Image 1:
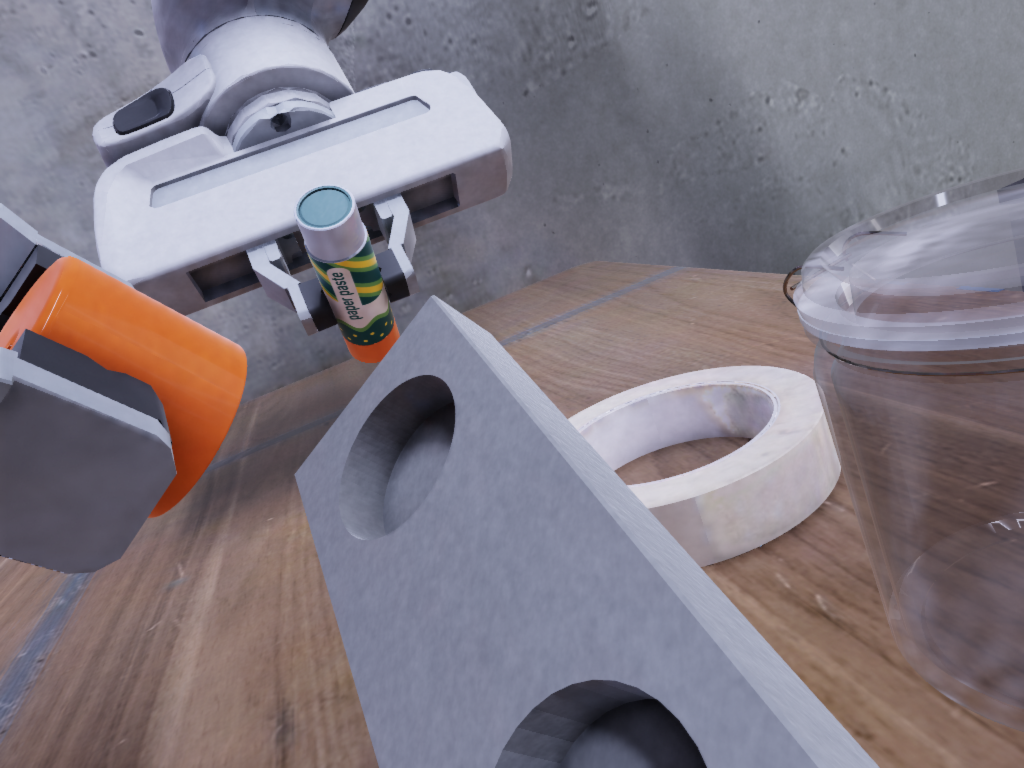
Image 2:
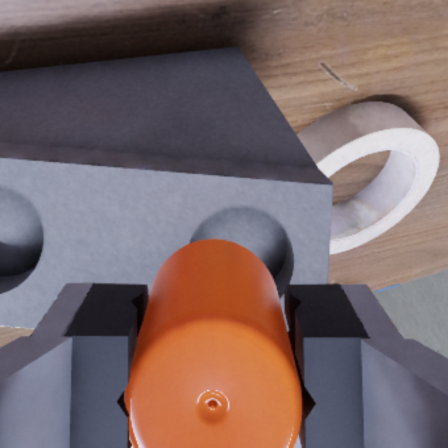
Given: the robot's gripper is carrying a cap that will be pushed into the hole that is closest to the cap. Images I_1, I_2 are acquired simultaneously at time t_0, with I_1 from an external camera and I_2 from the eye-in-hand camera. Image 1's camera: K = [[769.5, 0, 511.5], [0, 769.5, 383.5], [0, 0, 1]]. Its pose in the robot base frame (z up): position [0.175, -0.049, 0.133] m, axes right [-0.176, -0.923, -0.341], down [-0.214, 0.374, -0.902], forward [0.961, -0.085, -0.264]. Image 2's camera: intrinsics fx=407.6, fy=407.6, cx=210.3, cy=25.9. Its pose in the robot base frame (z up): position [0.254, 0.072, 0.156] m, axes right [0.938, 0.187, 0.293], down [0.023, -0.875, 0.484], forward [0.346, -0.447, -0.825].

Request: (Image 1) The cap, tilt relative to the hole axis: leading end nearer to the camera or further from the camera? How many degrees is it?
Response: Further, 1°
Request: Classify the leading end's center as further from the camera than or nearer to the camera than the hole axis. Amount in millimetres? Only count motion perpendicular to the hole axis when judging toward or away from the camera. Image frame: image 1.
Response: Nearer, 5 mm
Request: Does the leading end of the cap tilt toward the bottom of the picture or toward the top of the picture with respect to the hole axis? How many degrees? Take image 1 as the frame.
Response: Down, 1°
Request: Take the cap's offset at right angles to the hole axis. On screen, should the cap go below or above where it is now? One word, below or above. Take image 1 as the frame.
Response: above
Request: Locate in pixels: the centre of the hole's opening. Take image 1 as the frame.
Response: [394, 454]
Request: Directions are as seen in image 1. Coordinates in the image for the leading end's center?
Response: [190, 427]
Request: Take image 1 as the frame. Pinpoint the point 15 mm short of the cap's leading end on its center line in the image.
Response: [83, 379]
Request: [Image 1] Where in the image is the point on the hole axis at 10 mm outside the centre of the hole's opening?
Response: [347, 430]
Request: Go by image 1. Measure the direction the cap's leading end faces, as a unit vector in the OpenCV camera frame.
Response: [0.67, 0.45, 0.60]
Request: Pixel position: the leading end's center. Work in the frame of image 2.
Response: [213, 305]
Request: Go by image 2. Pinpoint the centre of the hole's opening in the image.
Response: [240, 260]
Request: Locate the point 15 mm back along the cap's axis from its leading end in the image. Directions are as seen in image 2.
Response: [213, 361]
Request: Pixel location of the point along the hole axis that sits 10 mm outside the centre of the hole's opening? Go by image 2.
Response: [243, 279]
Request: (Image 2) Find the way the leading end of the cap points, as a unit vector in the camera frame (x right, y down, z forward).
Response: [0.01, 0.07, 1.00]
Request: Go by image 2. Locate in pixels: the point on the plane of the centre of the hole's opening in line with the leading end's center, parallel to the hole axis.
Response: [212, 233]
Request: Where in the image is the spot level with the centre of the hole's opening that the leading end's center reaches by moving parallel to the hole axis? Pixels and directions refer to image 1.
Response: [383, 512]
